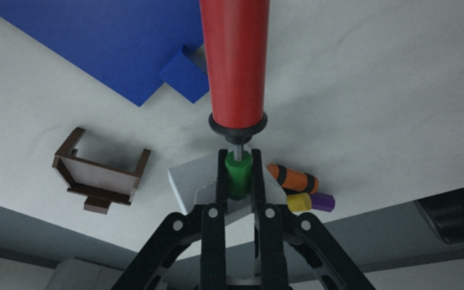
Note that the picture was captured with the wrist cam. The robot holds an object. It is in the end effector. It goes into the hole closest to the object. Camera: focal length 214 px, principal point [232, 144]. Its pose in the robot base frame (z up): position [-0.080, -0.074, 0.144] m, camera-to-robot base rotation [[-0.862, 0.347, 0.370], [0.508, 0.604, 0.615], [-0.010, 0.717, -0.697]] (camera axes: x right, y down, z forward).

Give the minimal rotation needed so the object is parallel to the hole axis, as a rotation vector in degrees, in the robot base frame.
[-5, 3, -9]
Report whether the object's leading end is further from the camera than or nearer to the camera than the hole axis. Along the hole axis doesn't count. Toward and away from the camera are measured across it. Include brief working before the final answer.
Leading end at [239, 187], hole at [235, 187]
Gap along the axis ≈ 16.4 mm
Pushed straight in, it lands at [236, 199]
Its miss has a component of 10.7 px nearer to the camera
Scale that way ≈ 1.13 px/mm
Offset = 10.7 / 1.13 = 9.5 mm
So: Nearer
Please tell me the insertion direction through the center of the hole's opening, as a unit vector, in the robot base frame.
[0.61, 0.79, 0.00]
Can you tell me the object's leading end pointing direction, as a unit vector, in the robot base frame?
[0.47, 0.88, 0.10]
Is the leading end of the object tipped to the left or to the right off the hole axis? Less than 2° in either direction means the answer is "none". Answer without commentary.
Right
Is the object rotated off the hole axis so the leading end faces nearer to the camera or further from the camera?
Nearer
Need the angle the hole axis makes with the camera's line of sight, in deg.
34
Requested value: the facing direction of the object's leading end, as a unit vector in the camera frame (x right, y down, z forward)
[0.04, 0.76, 0.64]
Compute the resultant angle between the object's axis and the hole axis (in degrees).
11
